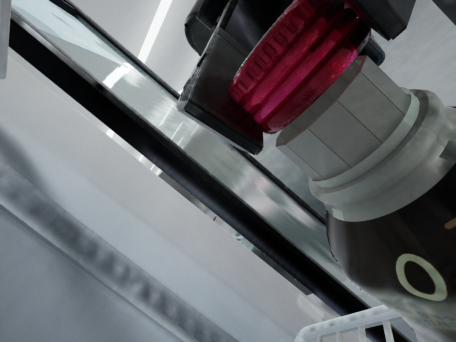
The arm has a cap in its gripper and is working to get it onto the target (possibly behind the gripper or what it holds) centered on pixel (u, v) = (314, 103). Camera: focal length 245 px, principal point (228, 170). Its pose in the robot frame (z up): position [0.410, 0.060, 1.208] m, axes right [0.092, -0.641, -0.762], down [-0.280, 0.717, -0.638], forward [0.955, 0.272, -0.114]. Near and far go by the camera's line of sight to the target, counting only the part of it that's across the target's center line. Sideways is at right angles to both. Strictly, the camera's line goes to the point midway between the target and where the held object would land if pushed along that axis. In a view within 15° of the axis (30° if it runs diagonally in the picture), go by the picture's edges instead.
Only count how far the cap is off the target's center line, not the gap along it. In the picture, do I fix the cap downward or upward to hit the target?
Fix it downward in the picture.
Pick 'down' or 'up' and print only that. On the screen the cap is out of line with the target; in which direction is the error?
up
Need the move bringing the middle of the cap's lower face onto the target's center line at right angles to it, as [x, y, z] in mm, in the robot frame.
[-2.5, 3.1, 0.0]
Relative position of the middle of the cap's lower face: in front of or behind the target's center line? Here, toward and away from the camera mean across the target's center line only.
Behind
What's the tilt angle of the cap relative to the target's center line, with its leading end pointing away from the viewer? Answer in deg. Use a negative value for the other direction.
-1
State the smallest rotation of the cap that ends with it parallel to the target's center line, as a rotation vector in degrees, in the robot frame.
[-1, -1, 0]
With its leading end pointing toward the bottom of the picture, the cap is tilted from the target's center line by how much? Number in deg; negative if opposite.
1
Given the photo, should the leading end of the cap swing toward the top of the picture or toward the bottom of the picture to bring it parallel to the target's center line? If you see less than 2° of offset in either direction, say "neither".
neither
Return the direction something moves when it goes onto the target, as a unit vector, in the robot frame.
[0.00, 0.00, -1.00]
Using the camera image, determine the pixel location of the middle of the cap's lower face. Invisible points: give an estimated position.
(314, 88)
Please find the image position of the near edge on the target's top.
(323, 113)
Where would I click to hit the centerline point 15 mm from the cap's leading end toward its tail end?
(277, 52)
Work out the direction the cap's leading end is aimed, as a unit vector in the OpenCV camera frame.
[0.74, 0.66, 0.10]
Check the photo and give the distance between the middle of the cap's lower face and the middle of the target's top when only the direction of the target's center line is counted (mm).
2.6 mm
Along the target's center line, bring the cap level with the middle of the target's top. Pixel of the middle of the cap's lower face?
(320, 94)
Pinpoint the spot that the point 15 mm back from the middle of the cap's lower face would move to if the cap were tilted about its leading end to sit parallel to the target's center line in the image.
(276, 53)
